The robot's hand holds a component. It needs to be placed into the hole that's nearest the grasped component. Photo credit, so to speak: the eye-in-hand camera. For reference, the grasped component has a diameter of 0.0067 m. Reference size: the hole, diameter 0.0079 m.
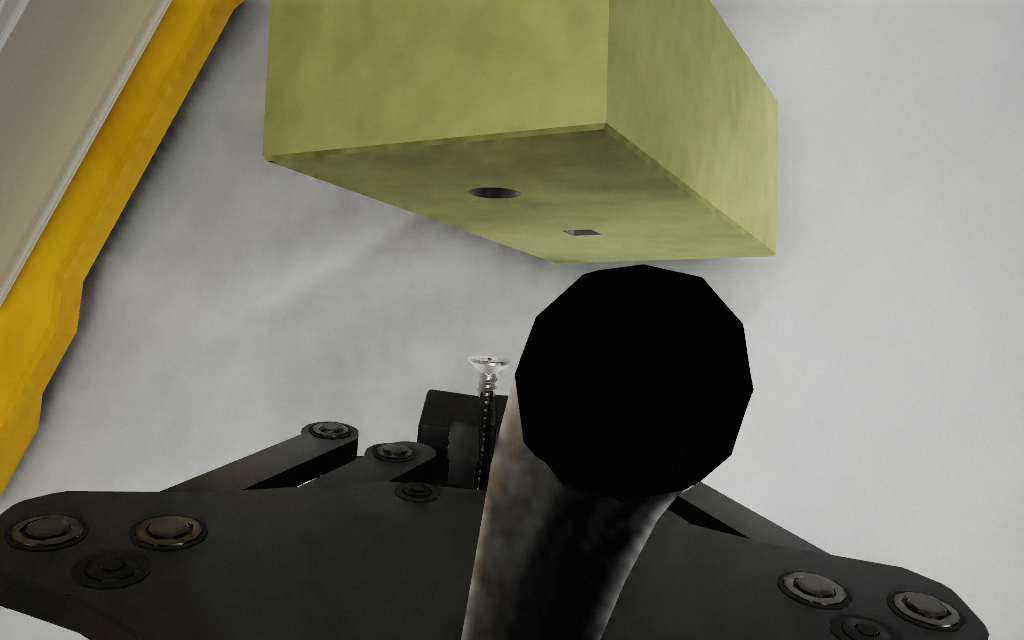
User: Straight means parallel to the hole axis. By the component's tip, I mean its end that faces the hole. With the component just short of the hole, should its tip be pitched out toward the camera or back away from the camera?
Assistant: Back away from the camera

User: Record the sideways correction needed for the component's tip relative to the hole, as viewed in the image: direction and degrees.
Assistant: Left, 4°

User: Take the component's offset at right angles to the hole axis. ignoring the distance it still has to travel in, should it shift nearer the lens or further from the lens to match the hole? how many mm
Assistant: further from the lens, 2.2 mm

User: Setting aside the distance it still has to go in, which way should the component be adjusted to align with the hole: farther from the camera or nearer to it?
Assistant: Farther

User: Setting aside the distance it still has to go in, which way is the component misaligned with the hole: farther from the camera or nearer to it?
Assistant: Nearer
